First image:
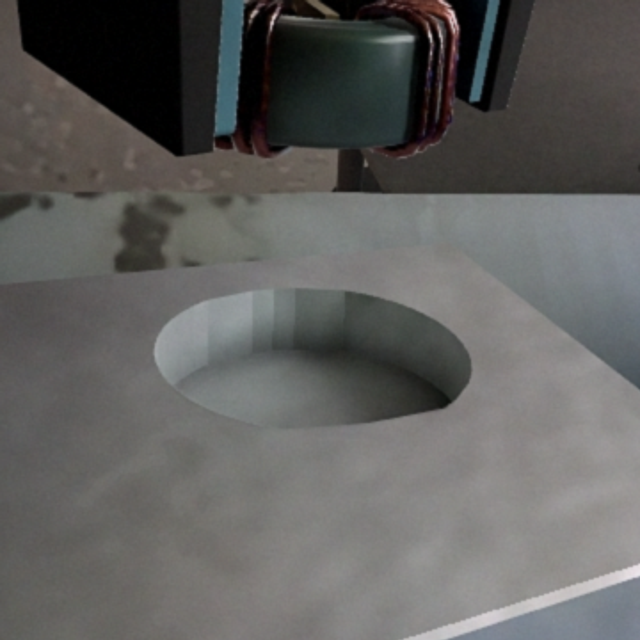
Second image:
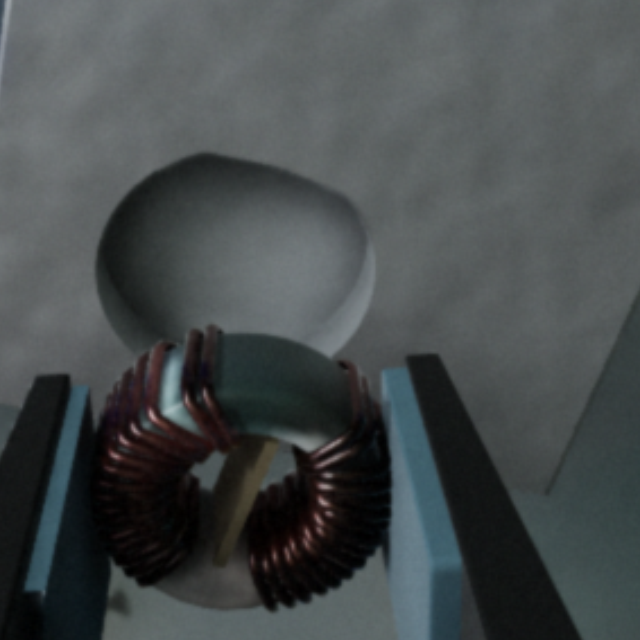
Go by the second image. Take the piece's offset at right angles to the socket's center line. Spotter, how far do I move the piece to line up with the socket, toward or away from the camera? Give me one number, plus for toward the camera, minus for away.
+5.4 mm
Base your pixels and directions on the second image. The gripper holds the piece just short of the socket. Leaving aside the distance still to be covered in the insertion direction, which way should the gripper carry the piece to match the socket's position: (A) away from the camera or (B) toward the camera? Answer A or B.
B
